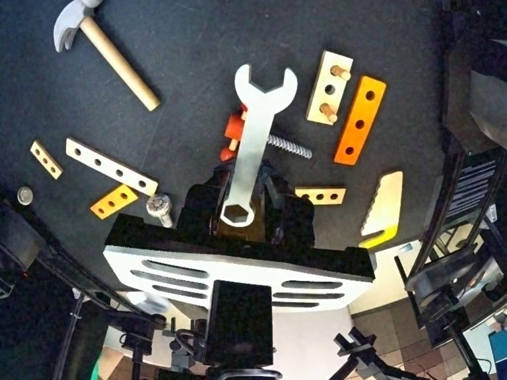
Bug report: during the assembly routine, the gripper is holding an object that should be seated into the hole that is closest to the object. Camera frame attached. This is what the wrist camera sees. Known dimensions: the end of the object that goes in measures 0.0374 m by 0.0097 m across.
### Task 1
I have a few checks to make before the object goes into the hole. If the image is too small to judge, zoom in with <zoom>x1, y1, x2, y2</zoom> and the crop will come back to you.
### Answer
<zoom>150, 110, 350, 310</zoom>
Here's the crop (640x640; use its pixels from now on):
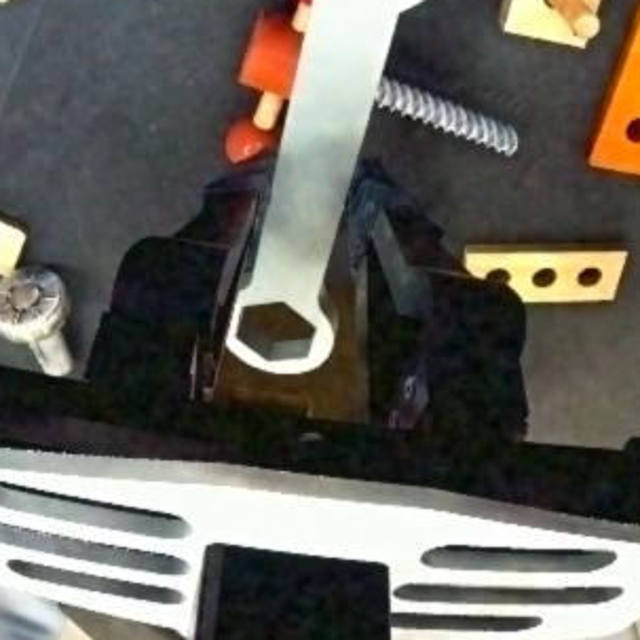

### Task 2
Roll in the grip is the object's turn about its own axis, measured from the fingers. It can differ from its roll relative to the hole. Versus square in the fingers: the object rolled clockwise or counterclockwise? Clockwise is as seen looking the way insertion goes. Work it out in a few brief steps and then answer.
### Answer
Across its leading end, its midline runs from [248, 355] to [290, 366]
Square in the fingers, that would run from [247, 357] to [290, 364]
So it's rolled about 8° clockwise
Final answer: clockwise

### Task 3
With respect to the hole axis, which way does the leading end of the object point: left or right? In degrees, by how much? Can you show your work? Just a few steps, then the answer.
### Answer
Leading end at [269, 361]
50 mm back along its center line: [295, 247]
If it were straight, that would be at [299, 248]
The difference has a component of 3.9 px left
At about 3.45 px/mm, that's 3.9 / 3.45 = 1.1 mm
Its back end leans asin(1.1 / 50) = 1° that way, so its leading end points right
Final answer: right, 1°

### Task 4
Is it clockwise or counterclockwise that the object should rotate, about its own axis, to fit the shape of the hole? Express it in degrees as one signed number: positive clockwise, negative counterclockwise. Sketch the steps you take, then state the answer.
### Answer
Across its leading end, its midline runs from [248, 355] to [290, 366]
Matched to the hole, that would run from [247, 357] to [290, 364]
So it's rolled about 10° clockwise
Final answer: -10
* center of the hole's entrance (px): [259, 401]
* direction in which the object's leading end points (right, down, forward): [-0.21, 0.75, 0.62]
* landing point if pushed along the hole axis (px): [259, 396]
